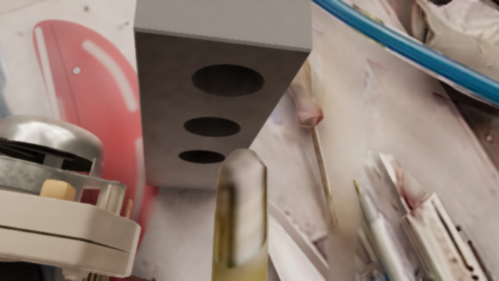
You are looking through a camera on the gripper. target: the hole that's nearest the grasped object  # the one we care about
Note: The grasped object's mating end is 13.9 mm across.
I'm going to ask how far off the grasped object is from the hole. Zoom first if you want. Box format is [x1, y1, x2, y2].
[130, 41, 370, 281]
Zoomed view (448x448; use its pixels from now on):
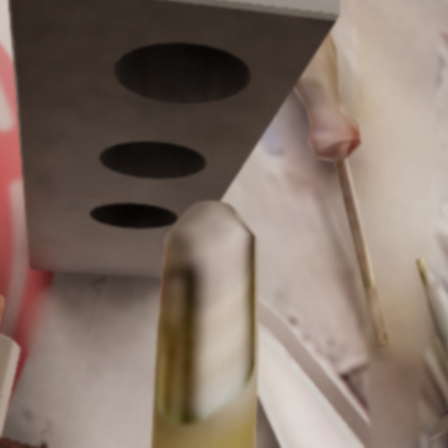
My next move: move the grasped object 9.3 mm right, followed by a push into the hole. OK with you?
Not yet. That move goes the wrong way. Shift the grasped object 9.3 mm left. Then push it straight in.
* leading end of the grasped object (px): (212, 206)
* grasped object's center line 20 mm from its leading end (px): (207, 341)
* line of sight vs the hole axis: 70 degrees
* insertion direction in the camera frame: [0.02, -0.95, 0.32]
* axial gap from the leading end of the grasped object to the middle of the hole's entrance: 6.7 mm
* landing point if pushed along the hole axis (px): (214, 164)
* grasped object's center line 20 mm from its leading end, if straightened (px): (209, 341)
